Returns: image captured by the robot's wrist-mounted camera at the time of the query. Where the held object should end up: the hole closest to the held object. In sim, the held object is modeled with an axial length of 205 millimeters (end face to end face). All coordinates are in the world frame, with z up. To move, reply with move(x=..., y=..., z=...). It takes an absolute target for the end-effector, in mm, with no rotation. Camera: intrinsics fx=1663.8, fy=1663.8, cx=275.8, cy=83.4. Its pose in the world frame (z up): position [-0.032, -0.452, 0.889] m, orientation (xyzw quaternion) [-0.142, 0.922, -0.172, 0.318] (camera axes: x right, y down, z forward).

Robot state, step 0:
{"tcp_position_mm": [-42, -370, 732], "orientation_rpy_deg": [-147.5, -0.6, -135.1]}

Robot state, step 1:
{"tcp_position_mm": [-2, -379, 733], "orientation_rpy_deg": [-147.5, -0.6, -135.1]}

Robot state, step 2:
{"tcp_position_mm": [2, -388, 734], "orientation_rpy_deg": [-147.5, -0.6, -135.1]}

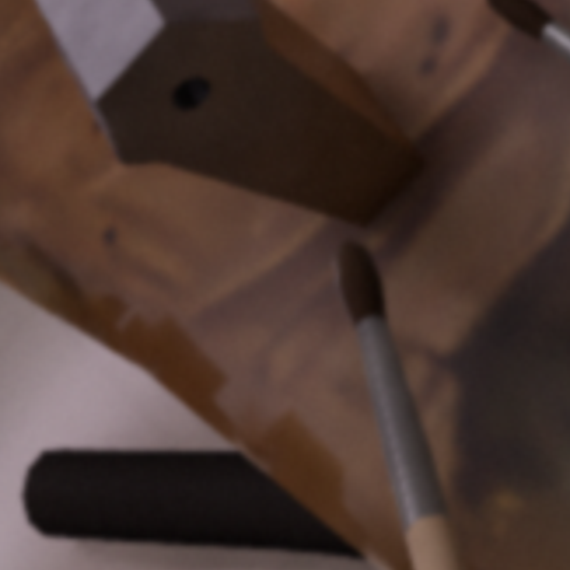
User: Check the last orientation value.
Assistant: [-147.5, -0.6, -135.1]
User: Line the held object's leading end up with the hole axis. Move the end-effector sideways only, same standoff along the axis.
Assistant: move(x=5, y=-383, z=743)
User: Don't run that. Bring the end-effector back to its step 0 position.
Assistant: move(x=-42, y=-370, z=732)
